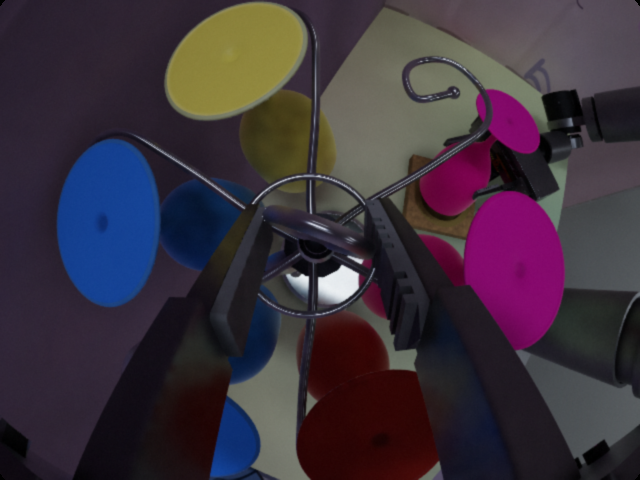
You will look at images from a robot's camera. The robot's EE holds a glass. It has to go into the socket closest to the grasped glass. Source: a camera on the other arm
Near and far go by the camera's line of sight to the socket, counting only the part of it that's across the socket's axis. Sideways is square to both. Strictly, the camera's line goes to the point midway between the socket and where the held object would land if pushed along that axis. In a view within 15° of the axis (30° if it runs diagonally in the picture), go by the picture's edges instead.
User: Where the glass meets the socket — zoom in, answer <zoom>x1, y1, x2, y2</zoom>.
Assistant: <zoom>360, 80, 550, 270</zoom>
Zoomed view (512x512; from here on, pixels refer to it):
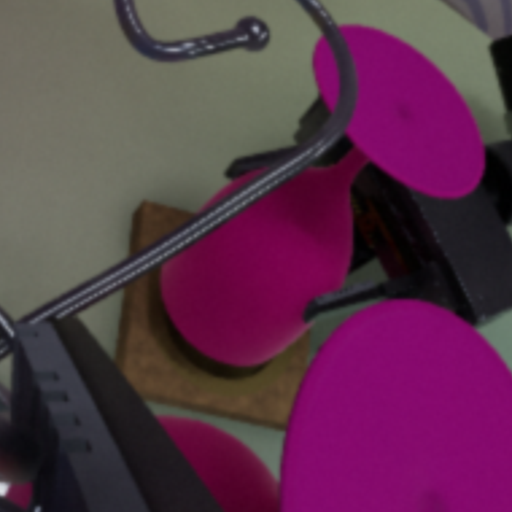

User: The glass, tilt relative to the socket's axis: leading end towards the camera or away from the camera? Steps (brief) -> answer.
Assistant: Leading end at (230, 294)
50 mm back along its center line: (271, 251)
If it were straight, that would be at (271, 266)
The difference has a component of 8.2 px away from the camera
At about 1.69 px/mm, that's 8.2 / 1.69 = 4.9 mm
Its back end leans asin(4.9 / 50) = 6° that way, so its leading end points towards the camera
So: towards

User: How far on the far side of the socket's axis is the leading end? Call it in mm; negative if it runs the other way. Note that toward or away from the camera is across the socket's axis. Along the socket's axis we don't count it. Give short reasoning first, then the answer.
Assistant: Leading end at (230, 294), socket at (226, 310)
Gap along the axis ≈ 39.9 mm
Pushed straight in, it lands at (202, 312)
Its miss has a component of 21.0 px towards the camera
Scale that way ≈ 1.47 px/mm
Offset = 21.0 / 1.47 = 14.3 mm
So: -14.3
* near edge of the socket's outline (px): (174, 343)
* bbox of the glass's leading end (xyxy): [160, 227, 294, 366]
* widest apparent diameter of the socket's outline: 139 px
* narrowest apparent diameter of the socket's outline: 117 px
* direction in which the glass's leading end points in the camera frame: [0.00, 0.24, 0.97]
